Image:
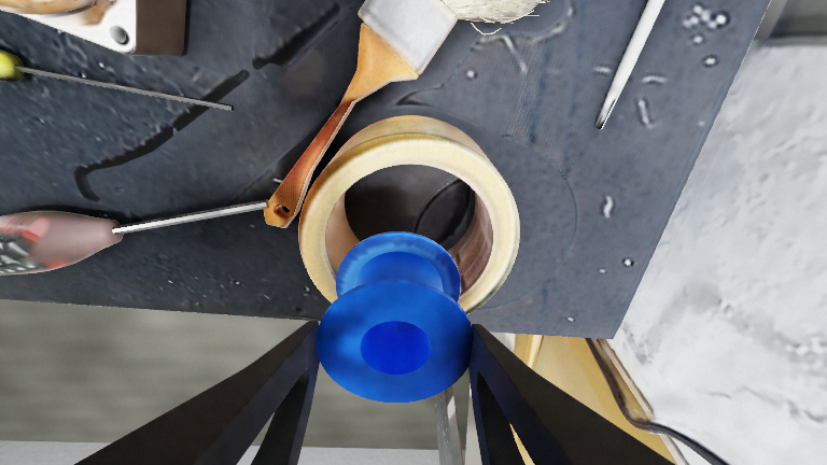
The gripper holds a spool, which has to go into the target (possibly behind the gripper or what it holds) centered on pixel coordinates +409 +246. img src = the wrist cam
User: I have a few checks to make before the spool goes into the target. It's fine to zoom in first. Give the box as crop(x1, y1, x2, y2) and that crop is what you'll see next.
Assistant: crop(280, 80, 660, 460)
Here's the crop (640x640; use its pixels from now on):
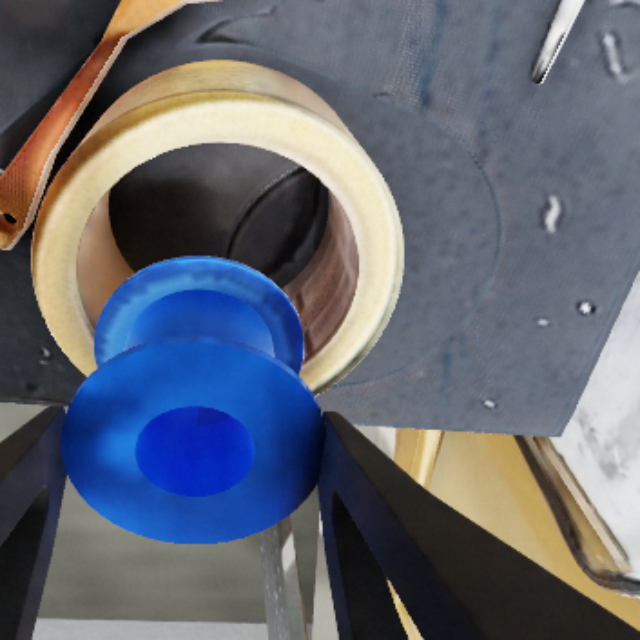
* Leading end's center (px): [199, 348]
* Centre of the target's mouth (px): [218, 281]
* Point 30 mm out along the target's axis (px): [218, 343]
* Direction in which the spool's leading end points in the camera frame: [-0.02, -0.44, 0.90]
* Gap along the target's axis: 27.4 mm
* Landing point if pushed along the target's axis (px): [203, 291]
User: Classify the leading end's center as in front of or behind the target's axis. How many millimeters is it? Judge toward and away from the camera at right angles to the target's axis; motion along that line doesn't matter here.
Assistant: 3.4 mm behind
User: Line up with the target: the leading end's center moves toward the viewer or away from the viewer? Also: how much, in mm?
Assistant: 3.4 mm toward
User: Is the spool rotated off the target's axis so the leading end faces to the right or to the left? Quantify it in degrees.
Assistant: 0.7° left
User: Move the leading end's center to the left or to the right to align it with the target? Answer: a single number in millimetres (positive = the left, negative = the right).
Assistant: -4.3
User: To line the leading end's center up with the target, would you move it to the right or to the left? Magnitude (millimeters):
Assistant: 4.3 mm right
